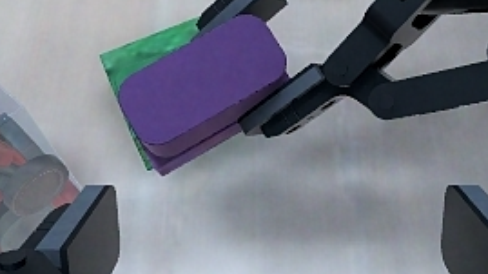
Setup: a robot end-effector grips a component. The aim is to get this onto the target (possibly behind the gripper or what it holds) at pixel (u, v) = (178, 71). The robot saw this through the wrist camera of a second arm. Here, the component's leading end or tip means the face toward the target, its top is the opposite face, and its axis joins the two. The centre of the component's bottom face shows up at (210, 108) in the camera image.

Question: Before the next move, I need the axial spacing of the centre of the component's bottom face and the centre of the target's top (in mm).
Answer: 14 mm
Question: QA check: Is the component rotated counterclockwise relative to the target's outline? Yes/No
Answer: Yes
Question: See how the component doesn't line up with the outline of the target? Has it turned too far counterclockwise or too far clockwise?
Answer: counterclockwise
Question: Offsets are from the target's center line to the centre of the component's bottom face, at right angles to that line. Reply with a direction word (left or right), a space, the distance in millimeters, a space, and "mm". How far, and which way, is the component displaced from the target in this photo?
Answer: right 11 mm
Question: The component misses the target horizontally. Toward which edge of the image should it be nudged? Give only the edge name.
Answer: left
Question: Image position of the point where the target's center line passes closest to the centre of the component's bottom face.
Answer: (173, 53)
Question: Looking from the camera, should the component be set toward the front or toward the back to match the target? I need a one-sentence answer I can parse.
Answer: It should be set toward the back.
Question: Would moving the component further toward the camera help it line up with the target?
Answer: No
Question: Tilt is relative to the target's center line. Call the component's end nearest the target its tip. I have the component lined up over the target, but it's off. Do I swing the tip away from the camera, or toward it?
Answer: Toward the camera.
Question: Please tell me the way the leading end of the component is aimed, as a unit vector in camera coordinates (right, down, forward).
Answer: [0.04, 0.26, 0.97]
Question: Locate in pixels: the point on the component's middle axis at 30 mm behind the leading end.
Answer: (204, 86)
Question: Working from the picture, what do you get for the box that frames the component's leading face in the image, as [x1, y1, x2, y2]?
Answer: [127, 42, 294, 177]
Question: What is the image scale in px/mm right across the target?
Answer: 2.2
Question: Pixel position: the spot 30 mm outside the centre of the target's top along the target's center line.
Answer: (168, 31)
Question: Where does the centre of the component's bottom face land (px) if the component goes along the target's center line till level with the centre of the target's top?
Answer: (213, 124)
